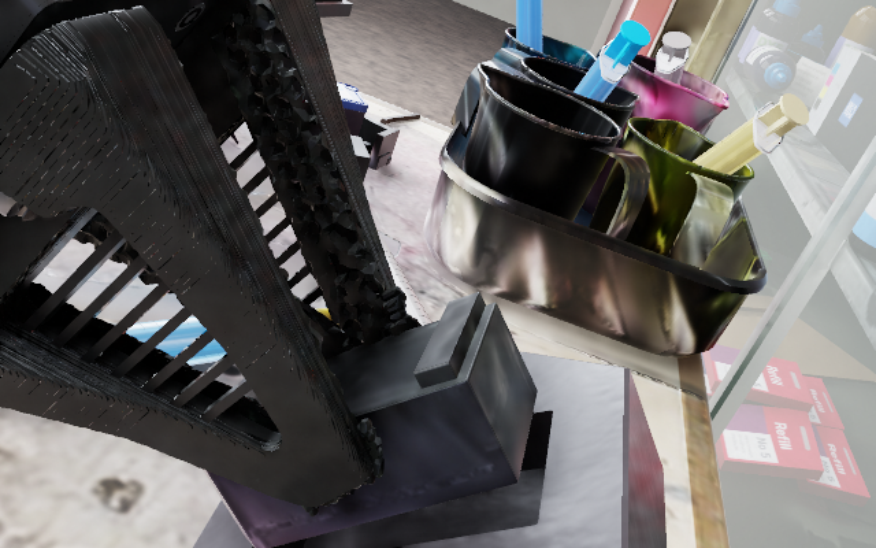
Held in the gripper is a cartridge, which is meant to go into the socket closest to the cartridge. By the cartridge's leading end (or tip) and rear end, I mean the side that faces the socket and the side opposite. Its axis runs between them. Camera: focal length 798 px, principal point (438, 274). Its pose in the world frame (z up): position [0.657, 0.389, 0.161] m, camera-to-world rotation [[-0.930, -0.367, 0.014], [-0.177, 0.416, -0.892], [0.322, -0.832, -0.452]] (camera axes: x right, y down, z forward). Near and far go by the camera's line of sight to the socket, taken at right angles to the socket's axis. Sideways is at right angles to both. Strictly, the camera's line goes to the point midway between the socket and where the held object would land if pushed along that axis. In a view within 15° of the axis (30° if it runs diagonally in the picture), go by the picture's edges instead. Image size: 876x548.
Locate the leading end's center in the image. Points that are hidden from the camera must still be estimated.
(388, 471)
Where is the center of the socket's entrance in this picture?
(396, 487)
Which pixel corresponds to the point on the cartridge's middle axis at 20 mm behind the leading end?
(338, 382)
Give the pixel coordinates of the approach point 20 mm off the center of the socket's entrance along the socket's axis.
(353, 404)
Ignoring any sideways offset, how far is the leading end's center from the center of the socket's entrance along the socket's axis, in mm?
4.1 mm
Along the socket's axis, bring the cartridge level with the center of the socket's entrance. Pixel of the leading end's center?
(396, 488)
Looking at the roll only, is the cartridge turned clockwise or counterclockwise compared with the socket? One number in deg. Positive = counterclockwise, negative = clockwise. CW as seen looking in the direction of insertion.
1
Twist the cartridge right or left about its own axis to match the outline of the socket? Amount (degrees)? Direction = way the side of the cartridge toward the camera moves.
left, 1°
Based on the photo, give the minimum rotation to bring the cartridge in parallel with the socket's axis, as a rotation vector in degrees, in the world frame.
[-4, -5, 4]
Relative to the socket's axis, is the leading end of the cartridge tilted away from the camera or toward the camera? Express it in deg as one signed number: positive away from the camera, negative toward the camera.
-7
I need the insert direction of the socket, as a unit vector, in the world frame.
[-0.64, -0.07, -0.76]
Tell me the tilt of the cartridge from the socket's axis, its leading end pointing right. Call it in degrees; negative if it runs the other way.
1
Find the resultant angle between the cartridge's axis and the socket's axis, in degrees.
7°
